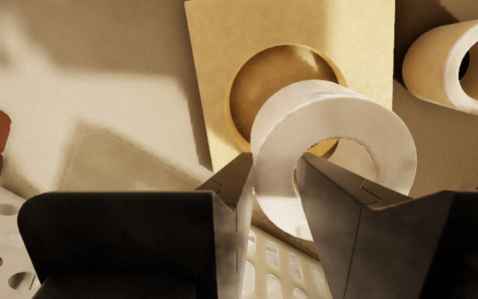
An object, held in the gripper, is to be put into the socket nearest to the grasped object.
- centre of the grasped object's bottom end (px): (309, 139)
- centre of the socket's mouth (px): (285, 109)
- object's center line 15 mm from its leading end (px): (316, 150)
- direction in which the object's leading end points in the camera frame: [0.02, -0.36, 0.93]

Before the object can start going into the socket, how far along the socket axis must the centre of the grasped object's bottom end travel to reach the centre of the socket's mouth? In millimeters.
Hard to tell from nearly end-on: probably 3 to 19 mm. A side view would settle it.
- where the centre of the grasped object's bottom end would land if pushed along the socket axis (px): (307, 136)
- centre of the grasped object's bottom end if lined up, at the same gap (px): (285, 112)

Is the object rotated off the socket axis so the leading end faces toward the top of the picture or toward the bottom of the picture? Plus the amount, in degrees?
up, 3 degrees

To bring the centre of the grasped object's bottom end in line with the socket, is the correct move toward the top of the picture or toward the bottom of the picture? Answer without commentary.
up

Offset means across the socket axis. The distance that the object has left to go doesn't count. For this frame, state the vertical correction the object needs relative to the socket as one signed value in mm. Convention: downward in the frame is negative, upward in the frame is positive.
+14 mm

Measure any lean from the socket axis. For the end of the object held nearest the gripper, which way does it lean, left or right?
right

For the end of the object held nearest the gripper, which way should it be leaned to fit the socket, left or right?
left
